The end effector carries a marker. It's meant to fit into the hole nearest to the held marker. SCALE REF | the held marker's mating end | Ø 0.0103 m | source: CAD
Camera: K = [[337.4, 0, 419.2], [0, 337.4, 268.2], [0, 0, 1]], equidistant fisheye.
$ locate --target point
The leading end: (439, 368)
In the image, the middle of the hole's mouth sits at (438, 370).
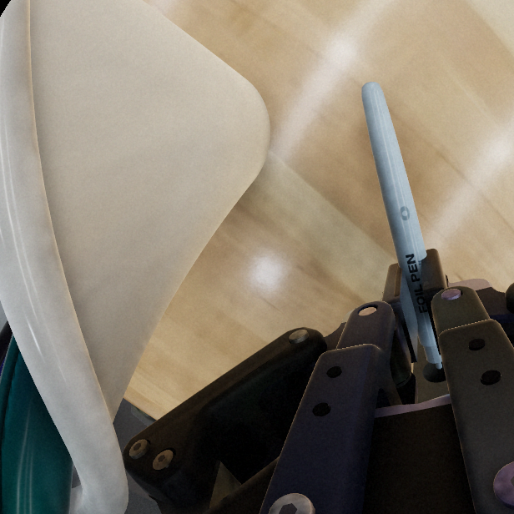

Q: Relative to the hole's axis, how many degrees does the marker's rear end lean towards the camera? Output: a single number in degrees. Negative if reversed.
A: -8
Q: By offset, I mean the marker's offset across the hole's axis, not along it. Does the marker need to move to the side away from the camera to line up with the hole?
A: Yes
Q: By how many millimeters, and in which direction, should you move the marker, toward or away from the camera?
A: 3.6 mm away from the camera
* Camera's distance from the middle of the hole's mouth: 14.7 cm
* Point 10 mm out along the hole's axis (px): (434, 353)
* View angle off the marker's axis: 54°
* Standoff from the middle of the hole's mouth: 0.0044 m
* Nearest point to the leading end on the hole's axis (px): (436, 363)
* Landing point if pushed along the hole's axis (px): (441, 375)
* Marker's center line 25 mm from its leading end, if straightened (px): (427, 321)
